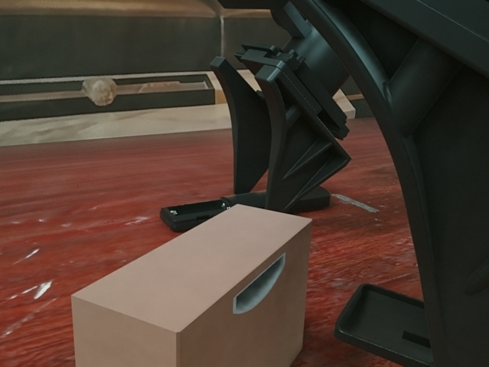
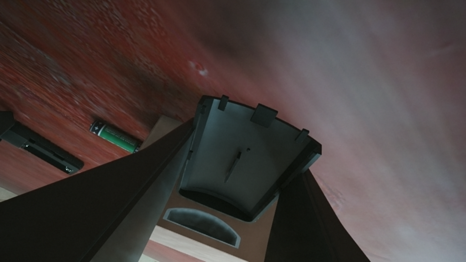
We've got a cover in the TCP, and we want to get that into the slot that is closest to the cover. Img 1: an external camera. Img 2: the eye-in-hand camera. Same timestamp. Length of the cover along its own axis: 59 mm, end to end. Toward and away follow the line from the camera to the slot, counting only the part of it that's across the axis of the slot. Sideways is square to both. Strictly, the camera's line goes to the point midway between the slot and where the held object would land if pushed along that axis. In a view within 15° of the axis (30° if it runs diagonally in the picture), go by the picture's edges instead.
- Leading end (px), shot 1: x=345, y=311
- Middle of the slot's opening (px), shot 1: x=261, y=287
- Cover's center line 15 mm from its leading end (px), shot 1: x=390, y=327
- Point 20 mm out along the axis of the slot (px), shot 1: x=313, y=301
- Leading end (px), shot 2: x=215, y=202
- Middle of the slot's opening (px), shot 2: x=204, y=223
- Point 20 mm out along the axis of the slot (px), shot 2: x=211, y=211
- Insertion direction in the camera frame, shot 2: [-0.25, 0.57, 0.78]
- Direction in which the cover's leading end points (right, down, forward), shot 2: [-0.29, 0.63, 0.73]
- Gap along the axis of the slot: 31.3 mm
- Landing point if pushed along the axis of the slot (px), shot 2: x=204, y=222
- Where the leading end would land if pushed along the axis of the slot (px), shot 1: x=261, y=287

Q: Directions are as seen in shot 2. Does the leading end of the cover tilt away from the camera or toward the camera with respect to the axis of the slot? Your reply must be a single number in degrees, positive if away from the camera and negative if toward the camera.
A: -5

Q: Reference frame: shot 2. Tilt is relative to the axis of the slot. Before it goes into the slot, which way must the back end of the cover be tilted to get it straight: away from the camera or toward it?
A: The back end must be tilted 5° toward the camera.

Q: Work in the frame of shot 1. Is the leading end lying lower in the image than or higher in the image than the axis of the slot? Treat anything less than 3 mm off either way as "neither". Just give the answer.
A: neither
